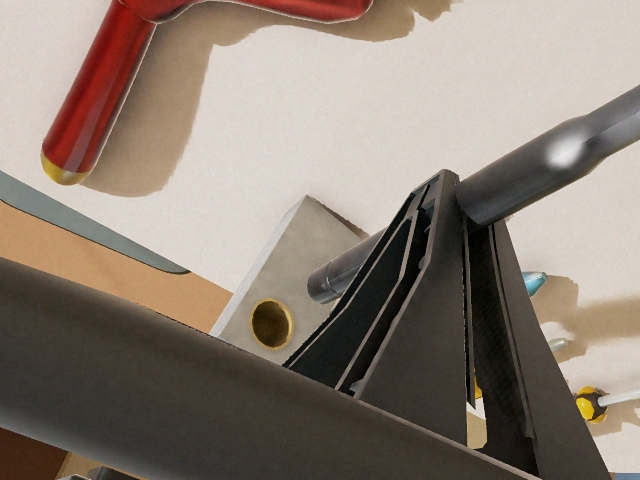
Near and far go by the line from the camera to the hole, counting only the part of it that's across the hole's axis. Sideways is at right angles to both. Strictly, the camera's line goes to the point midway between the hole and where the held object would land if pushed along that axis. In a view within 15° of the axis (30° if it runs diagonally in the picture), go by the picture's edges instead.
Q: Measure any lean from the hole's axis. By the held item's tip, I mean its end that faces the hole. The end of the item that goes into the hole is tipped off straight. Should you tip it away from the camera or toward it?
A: toward
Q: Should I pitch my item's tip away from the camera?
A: No.
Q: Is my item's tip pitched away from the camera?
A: Yes.
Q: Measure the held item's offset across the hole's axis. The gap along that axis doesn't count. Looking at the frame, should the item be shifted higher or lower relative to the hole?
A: Lower
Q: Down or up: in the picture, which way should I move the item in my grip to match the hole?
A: down
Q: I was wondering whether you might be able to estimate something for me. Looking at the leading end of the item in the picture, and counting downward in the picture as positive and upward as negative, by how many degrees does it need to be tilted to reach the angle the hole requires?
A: +3°
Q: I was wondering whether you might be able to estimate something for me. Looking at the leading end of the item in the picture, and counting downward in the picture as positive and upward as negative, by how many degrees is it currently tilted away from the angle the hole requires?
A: -3°
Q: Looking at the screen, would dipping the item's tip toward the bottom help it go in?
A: Yes
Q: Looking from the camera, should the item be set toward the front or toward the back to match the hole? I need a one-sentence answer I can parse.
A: It should be set toward the front.
